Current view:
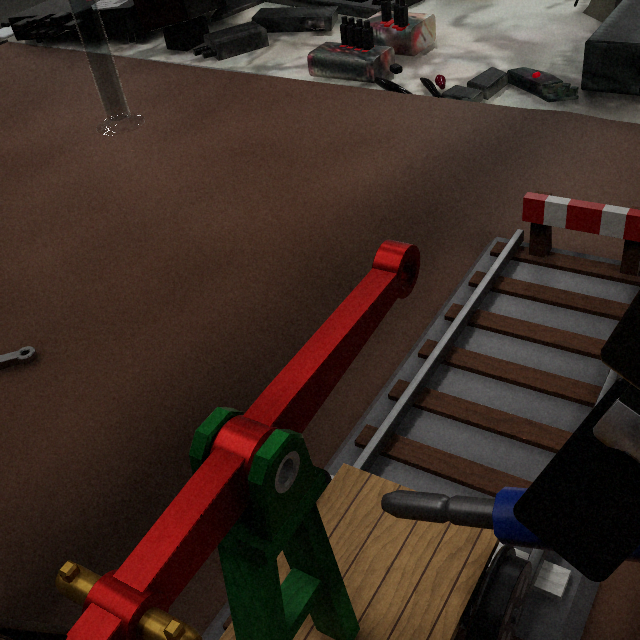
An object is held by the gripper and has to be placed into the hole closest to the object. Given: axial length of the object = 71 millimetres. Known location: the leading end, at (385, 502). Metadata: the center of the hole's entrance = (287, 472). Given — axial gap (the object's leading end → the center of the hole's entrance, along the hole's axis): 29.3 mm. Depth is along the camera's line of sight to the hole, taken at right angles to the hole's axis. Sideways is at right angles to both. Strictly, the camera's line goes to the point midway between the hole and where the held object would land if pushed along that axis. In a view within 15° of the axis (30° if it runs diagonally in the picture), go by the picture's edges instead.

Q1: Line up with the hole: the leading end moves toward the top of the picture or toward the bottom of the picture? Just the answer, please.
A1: Down
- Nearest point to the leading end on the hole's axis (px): (382, 510)
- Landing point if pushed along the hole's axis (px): (290, 464)
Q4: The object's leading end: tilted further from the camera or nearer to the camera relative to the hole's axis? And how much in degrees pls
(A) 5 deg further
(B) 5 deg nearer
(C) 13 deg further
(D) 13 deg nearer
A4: C
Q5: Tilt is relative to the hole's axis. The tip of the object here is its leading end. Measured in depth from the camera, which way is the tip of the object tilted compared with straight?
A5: Away from the camera
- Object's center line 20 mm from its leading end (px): (457, 510)
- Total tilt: 18 deg
